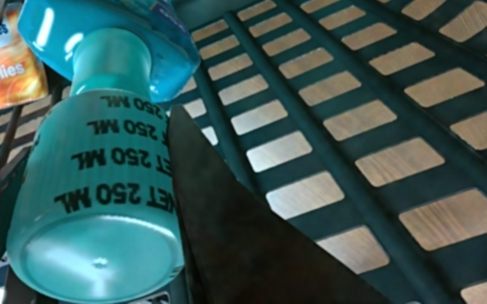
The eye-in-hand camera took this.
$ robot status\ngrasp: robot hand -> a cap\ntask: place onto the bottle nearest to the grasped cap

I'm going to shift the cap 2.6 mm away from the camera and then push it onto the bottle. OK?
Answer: No. Tilt the cap's tail end 2.2 degrees toward the camera, pivoting on its leading end. Then make that move, and guide it straight on.
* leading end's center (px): (108, 141)
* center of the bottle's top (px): (110, 112)
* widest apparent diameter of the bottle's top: 85 px
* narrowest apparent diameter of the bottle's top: 68 px
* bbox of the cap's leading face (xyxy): [37, 85, 176, 188]
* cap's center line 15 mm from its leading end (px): (104, 195)
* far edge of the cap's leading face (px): (106, 188)
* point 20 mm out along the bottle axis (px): (108, 165)
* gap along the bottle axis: 15.1 mm
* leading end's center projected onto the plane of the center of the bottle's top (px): (110, 105)
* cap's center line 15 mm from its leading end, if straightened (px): (105, 193)
